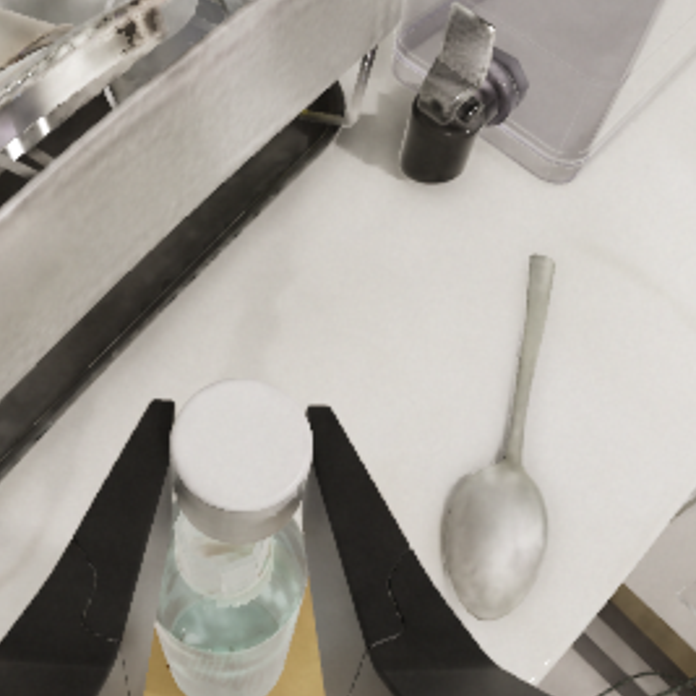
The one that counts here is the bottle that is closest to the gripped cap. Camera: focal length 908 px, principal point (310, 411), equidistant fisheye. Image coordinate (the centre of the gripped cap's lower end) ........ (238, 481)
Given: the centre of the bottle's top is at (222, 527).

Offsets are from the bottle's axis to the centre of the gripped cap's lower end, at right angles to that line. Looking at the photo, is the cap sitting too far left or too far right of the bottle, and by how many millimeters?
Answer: Too far right, 3.0 mm
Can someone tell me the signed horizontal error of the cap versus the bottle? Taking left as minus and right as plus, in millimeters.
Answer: +3.0 mm
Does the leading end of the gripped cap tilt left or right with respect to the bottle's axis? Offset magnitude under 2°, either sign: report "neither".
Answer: neither
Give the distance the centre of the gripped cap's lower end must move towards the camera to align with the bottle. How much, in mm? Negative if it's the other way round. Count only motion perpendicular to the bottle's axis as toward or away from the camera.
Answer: 5.0
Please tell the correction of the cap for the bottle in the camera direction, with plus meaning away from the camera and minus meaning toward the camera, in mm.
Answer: -5.0 mm
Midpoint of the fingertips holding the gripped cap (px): (229, 420)
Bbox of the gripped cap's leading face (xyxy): [174, 421, 303, 544]
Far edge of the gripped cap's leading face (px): (238, 421)
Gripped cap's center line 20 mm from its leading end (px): (241, 443)
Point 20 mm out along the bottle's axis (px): (221, 489)
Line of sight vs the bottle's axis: 18°
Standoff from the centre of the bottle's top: 10.4 mm
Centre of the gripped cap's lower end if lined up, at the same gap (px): (221, 508)
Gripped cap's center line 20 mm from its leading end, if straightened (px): (240, 436)
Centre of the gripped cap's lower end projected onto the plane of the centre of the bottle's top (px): (238, 501)
